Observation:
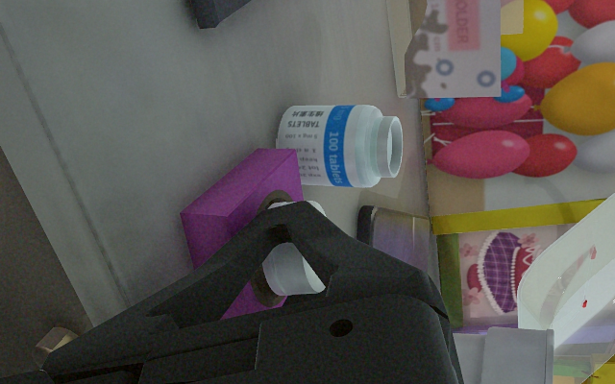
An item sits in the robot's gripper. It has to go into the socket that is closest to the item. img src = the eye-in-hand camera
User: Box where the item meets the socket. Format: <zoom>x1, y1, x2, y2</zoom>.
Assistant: <zoom>200, 150, 390, 340</zoom>
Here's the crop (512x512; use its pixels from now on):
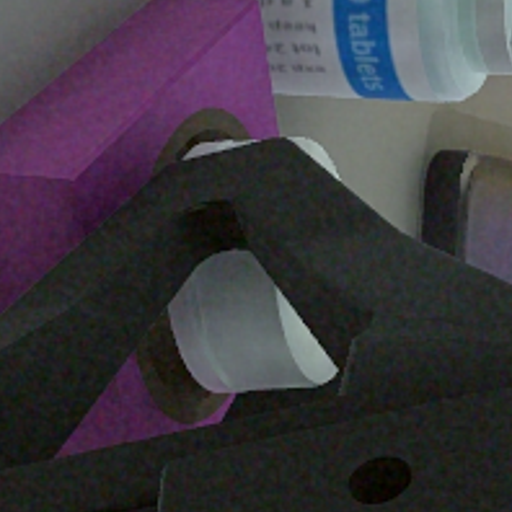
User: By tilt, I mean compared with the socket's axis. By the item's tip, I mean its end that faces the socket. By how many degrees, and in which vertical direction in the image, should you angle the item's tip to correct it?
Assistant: 7.9° up
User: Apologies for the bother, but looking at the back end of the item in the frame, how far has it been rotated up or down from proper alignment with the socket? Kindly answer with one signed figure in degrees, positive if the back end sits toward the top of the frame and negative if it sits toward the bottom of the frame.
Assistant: +7.9°
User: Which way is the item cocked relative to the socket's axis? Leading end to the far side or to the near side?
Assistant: Near side
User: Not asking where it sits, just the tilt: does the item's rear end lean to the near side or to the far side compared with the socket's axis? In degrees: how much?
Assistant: 1.9° to the far side
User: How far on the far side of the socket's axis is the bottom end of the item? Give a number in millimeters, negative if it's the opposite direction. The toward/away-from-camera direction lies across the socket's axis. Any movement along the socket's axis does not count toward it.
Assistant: -2.1
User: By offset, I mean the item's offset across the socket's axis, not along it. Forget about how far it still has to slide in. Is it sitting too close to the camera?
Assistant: Yes
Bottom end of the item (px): [216, 266]
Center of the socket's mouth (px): [206, 264]
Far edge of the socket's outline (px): [261, 269]
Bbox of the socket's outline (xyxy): [141, 128, 262, 401]
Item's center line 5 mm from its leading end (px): [258, 263]
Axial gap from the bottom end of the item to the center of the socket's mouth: 2.2 mm
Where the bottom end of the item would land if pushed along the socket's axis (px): [198, 264]
